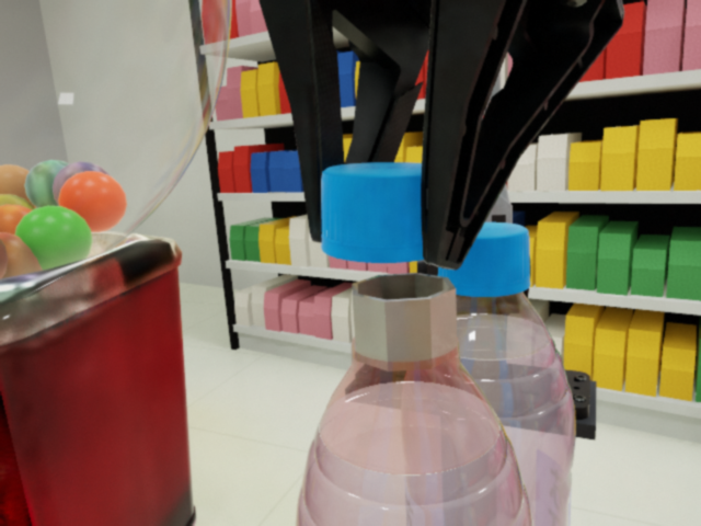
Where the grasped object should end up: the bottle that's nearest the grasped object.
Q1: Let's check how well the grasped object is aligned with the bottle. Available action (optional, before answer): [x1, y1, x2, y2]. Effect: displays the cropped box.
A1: [250, 130, 510, 390]
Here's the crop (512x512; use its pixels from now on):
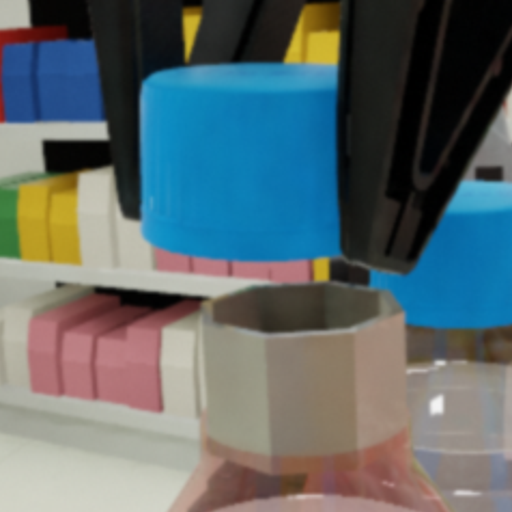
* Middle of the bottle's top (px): (299, 306)
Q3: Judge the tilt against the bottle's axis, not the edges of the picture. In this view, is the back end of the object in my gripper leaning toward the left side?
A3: No
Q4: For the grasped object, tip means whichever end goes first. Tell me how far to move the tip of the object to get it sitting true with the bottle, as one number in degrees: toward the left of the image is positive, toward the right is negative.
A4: -3°
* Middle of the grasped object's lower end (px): (263, 228)
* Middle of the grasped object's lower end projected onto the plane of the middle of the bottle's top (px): (266, 291)
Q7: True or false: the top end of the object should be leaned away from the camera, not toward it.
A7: True
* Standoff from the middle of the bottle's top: 8.3 mm
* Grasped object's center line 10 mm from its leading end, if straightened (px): (259, 150)
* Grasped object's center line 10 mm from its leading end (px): (263, 150)
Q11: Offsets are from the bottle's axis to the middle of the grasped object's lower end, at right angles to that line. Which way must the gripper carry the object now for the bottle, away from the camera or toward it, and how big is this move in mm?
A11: Toward the camera, 7.8 mm.
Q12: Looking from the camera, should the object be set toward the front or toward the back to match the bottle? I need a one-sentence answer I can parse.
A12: It should be set toward the front.
